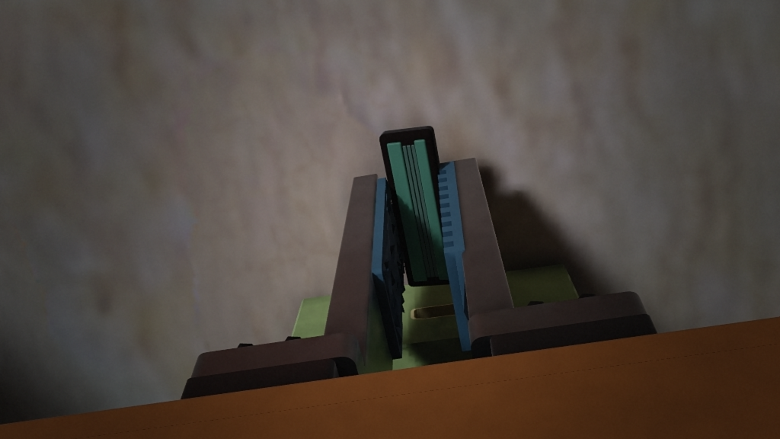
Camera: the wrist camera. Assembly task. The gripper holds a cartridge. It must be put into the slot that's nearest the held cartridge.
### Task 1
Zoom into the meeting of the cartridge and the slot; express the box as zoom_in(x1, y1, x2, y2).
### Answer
zoom_in(320, 90, 600, 370)
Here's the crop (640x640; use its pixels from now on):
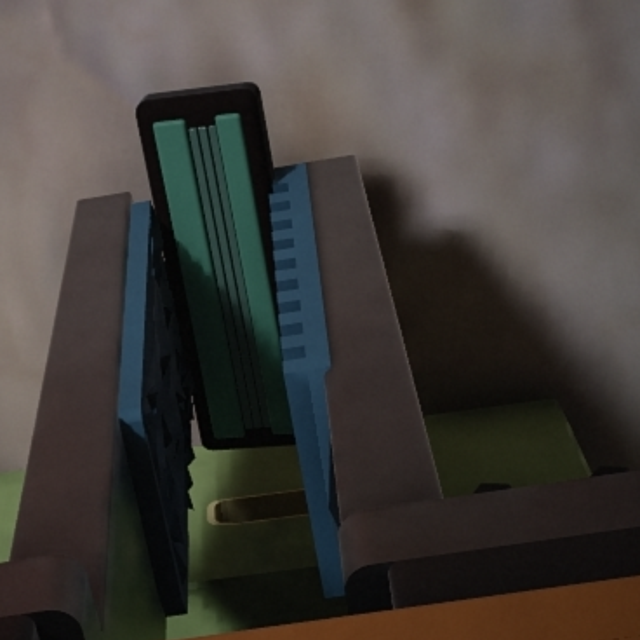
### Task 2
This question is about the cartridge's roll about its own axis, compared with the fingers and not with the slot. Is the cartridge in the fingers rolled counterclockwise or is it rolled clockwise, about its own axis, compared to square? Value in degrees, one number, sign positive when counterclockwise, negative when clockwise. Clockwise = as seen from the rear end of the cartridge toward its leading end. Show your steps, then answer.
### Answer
Across its leading end, its midline runs from [204, 445] to [318, 437]
Square in the fingers, that would run from [203, 449] to [318, 432]
So it's rolled about 10° clockwise
So: -10
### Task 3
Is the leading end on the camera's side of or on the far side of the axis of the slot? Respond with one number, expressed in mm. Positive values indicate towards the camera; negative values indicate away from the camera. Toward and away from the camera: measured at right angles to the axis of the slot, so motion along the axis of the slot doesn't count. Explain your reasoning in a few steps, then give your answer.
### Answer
Leading end at [260, 441], slot at [275, 505]
Gap along the axis ≈ 7.0 mm
Pushed straight in, it lands at [269, 499]
Its miss has a component of 7.1 px away from the camera
Scale that way ≈ 4.01 px/mm
Offset = 7.1 / 4.01 = 1.8 mm
So: -1.8
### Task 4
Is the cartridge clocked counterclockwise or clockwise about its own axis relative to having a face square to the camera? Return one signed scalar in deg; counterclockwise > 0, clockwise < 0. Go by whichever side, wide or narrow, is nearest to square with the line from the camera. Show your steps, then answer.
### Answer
Across its leading end, its midline runs from [204, 445] to [318, 437]
Square to the camera, that would run from [203, 451] to [318, 430]
So it's rolled about 14° clockwise
So: -14
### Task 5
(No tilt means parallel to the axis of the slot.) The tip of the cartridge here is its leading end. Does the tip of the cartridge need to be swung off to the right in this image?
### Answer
No.
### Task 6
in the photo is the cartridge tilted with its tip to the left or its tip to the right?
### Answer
right
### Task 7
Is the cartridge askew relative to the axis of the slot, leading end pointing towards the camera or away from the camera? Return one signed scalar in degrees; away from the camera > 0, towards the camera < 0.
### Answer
4
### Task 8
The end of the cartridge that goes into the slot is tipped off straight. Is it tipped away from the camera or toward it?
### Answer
away
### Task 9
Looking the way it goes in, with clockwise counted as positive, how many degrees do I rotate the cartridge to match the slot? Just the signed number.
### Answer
-11
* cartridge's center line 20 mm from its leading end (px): [229, 273]
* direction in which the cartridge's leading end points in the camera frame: [0.18, 0.90, 0.39]
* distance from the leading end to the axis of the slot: 1.9 mm
